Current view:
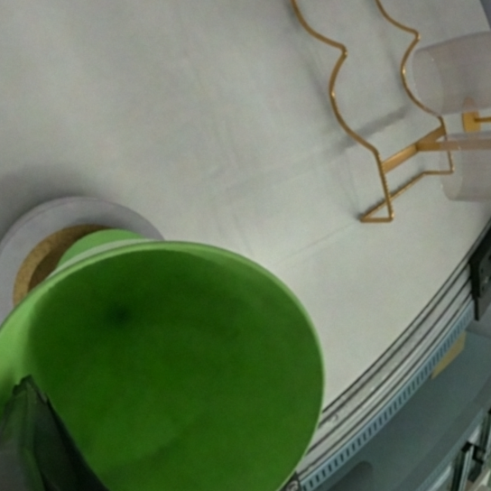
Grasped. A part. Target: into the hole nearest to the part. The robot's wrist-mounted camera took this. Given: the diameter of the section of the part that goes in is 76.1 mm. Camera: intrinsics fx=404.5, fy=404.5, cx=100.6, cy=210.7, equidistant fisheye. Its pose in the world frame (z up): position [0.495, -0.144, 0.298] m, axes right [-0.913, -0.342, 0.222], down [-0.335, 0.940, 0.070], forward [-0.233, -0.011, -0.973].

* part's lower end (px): (113, 291)
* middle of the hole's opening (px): (88, 298)
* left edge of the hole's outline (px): (26, 301)
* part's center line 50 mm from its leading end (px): (120, 309)
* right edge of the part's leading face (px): (174, 288)
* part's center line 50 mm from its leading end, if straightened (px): (139, 316)
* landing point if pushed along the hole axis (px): (106, 283)
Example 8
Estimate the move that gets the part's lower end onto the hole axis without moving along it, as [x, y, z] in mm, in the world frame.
[8.6, 13.1, 0.0]
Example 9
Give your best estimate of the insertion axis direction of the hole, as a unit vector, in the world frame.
[0.00, 0.00, -1.00]
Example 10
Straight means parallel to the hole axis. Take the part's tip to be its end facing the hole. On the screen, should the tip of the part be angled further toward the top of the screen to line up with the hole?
Yes
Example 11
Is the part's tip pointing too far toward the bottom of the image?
Yes
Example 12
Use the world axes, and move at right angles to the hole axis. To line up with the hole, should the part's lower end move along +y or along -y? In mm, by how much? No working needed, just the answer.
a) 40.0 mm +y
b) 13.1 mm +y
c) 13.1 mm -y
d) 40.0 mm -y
b
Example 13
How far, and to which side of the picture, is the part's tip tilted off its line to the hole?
11° to the right
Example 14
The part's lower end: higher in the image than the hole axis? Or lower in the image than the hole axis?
higher
